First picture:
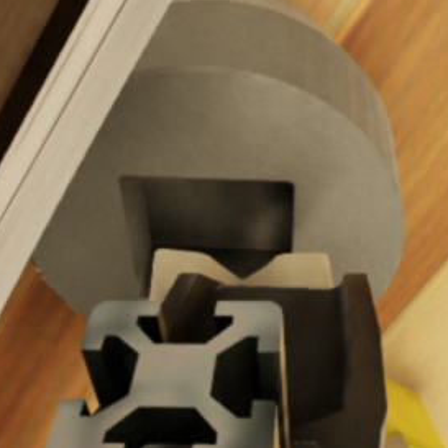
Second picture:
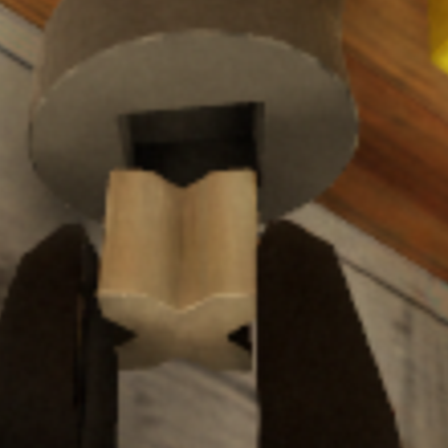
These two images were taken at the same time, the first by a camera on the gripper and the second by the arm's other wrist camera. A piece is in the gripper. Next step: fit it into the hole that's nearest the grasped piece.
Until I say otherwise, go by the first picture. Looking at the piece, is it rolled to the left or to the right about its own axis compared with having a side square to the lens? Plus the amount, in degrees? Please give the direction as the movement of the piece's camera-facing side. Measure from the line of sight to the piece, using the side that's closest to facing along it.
3.8° right
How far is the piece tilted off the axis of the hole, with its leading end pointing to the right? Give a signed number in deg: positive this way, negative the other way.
-4.6
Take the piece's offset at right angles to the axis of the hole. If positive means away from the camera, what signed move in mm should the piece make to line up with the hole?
+3.4 mm
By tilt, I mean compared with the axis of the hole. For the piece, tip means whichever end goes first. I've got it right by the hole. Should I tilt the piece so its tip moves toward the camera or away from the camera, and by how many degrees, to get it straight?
Tip toward the camera, 4.0°
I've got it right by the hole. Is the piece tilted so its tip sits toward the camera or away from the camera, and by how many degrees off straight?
Tip away from the camera, 4.0°
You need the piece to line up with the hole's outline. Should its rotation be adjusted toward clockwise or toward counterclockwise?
It should be adjusted toward counterclockwise.
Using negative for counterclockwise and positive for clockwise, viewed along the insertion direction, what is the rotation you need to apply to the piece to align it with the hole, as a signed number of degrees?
-3.4°
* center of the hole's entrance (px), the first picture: (211, 244)
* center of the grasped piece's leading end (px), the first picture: (240, 311)
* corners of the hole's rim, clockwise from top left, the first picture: (117, 175), (296, 181), (290, 303), (138, 297)
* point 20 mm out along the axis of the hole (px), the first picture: (199, 331)
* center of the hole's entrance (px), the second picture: (193, 152)
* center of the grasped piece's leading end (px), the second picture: (182, 213)
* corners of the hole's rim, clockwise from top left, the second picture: (114, 112), (264, 101), (262, 188), (132, 197)
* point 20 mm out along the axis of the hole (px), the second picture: (199, 238)
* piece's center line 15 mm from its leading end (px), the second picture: (180, 284)
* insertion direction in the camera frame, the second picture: [-0.03, -0.77, 0.64]
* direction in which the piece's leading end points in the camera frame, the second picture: [0.04, -0.71, 0.70]
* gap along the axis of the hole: 18.2 mm
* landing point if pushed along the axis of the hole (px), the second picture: (177, 134)
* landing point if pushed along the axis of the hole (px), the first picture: (247, 233)
